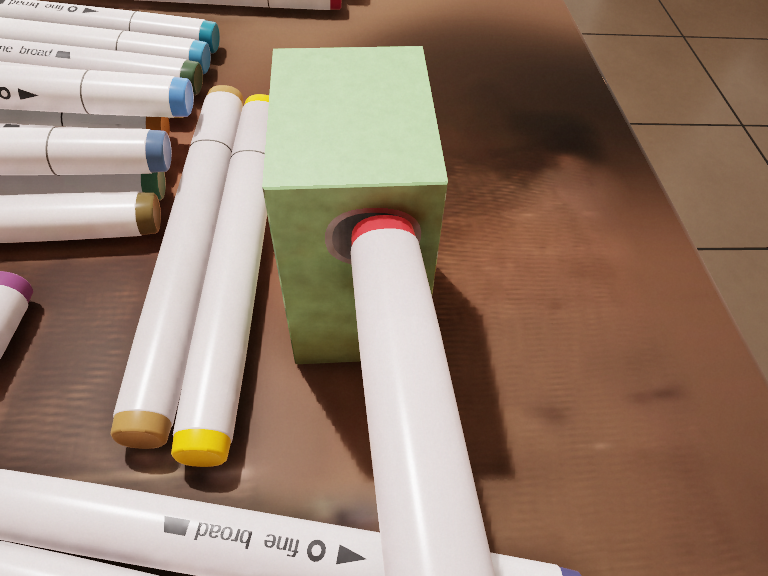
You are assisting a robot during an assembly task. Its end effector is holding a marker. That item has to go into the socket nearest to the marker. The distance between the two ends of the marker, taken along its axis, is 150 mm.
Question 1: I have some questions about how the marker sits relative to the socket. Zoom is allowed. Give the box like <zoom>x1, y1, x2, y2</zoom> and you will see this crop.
<zoom>230, 140, 540, 450</zoom>
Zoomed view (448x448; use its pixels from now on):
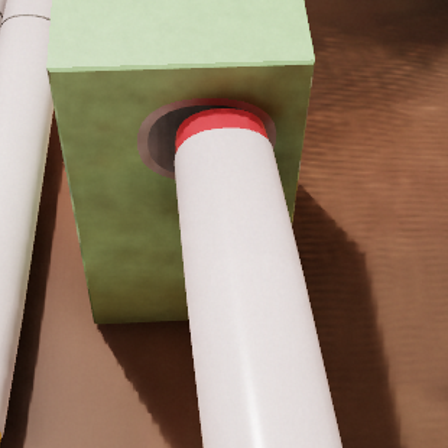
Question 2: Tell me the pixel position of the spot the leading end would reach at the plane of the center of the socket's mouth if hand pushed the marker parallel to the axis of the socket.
(219, 126)
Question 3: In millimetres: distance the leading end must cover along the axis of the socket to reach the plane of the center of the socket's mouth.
1.8 mm
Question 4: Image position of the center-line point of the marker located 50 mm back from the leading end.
(267, 416)
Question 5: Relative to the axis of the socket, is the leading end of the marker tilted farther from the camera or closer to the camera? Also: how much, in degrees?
Farther, 4°
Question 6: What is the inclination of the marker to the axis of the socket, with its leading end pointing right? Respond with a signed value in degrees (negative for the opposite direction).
-3
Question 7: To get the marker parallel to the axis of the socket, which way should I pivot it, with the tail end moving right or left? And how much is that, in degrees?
Left, 3°
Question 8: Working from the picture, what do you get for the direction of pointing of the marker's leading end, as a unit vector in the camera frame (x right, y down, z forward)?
[-0.12, -0.74, 0.66]
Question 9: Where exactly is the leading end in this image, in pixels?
(219, 135)
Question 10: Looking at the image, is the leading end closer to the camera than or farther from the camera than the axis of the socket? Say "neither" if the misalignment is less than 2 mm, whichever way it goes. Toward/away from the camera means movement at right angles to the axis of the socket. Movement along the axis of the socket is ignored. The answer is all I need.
Closer
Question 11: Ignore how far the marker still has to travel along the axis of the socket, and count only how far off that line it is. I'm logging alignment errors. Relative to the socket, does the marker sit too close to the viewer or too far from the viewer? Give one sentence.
It sits too close to the viewer.
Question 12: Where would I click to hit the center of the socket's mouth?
(206, 142)
